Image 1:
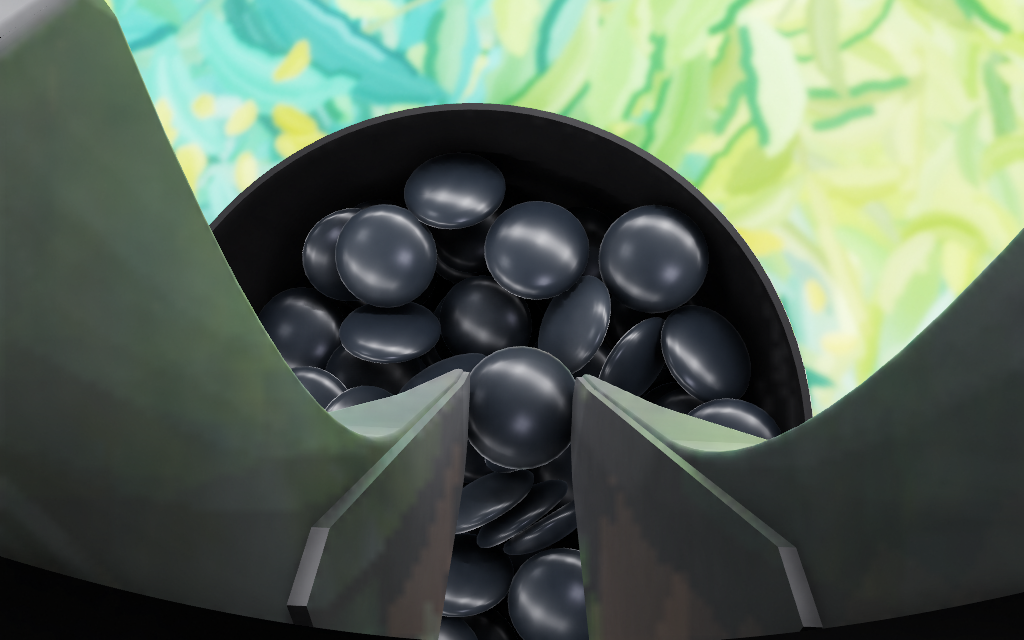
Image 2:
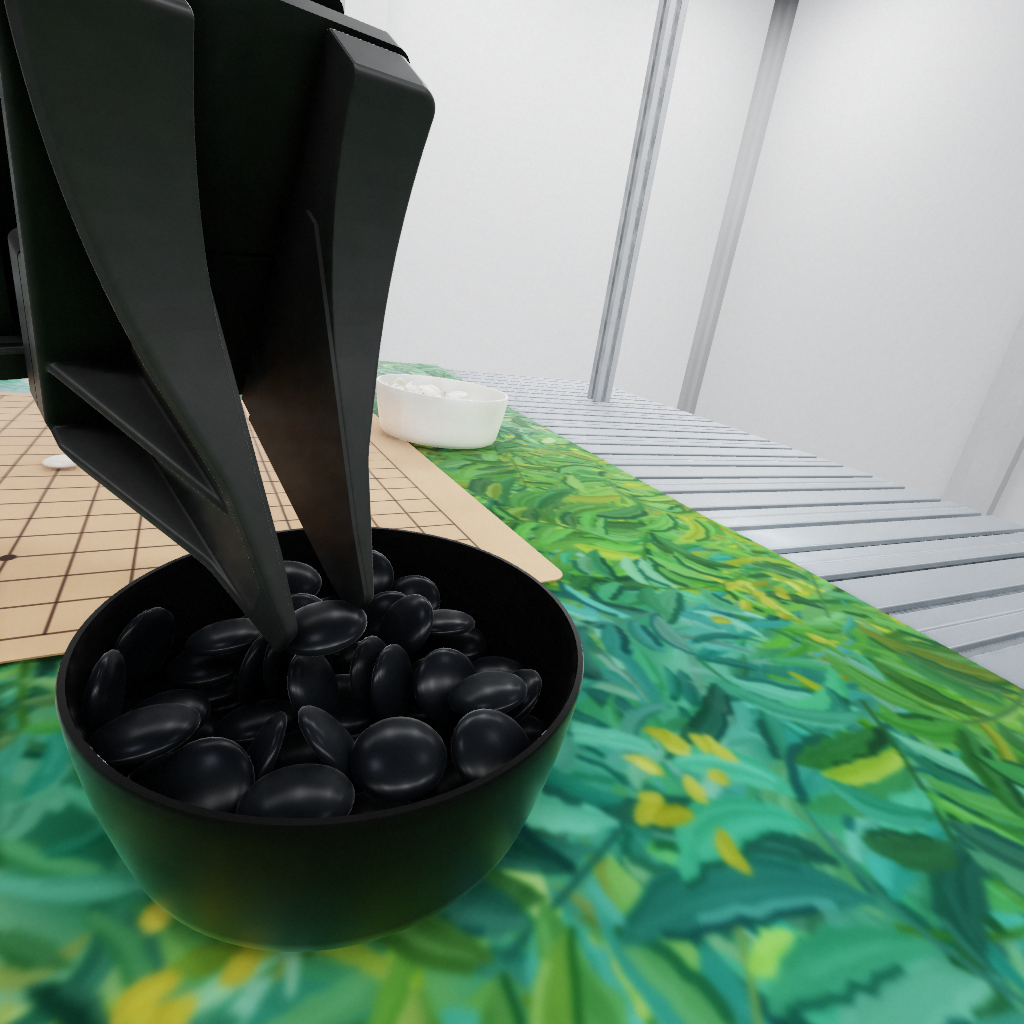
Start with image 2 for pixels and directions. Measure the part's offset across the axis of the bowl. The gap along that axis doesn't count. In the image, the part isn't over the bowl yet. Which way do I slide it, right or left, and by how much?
Right, 7.6 mm
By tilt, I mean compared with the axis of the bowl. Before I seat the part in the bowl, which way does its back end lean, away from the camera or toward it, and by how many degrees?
Toward the camera, by 2 degrees.
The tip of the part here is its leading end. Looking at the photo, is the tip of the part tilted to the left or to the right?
To the right.
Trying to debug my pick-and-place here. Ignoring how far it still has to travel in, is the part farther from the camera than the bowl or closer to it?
Closer
